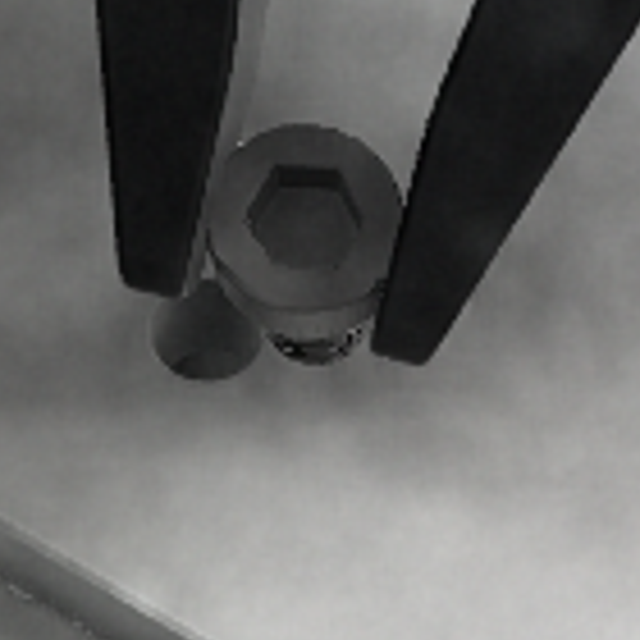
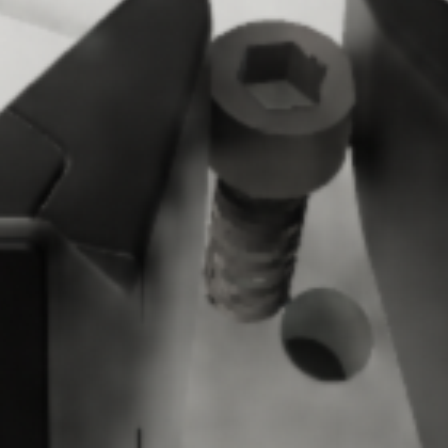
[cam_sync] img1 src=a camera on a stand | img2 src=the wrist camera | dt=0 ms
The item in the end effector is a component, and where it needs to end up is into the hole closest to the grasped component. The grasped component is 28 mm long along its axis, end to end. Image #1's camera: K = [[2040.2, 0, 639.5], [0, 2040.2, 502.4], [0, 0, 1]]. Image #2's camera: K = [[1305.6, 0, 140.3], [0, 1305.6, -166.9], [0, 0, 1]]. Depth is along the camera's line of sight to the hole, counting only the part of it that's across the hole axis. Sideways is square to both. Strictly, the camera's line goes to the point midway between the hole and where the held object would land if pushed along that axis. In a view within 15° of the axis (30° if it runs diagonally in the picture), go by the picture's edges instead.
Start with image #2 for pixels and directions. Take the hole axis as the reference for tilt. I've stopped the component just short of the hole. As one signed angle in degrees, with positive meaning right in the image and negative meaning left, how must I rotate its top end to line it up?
6°

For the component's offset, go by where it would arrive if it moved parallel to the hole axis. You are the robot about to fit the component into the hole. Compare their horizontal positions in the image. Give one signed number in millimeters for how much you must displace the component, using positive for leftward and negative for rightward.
-9 mm

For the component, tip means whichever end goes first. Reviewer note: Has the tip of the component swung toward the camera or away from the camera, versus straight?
The tip has swung 11° toward the camera.

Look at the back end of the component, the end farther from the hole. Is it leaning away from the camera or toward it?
Away

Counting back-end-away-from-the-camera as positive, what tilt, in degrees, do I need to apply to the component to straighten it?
-11 degrees
